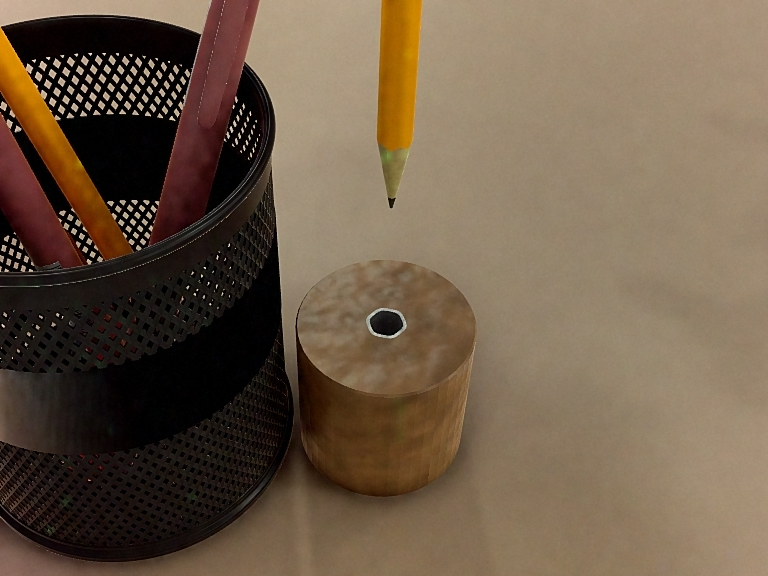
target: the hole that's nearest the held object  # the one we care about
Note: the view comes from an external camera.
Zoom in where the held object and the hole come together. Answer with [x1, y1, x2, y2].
[270, 50, 600, 380]
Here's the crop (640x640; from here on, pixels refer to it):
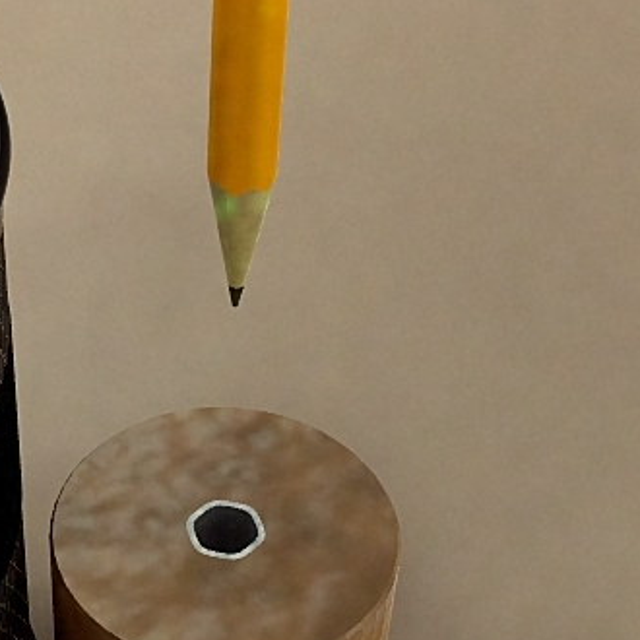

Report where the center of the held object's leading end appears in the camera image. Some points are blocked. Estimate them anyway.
[235, 305]

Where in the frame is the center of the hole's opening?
[225, 529]

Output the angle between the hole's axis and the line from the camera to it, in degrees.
41 degrees

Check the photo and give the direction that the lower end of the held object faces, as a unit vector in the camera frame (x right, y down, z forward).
[-0.03, 0.70, 0.71]

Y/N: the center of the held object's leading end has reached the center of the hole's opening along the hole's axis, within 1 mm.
No

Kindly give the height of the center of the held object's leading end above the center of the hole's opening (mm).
33.1 mm

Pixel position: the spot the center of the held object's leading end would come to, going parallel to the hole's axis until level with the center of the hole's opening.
[225, 503]

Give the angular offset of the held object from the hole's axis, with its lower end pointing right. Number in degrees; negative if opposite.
0

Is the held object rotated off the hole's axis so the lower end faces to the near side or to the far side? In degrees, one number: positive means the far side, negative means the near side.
-1

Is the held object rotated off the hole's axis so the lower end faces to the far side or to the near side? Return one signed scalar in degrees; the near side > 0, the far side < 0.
1

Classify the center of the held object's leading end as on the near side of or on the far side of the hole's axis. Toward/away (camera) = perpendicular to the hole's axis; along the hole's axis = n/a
Far side

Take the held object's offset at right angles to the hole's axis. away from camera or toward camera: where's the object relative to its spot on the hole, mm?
away from camera, 4.2 mm
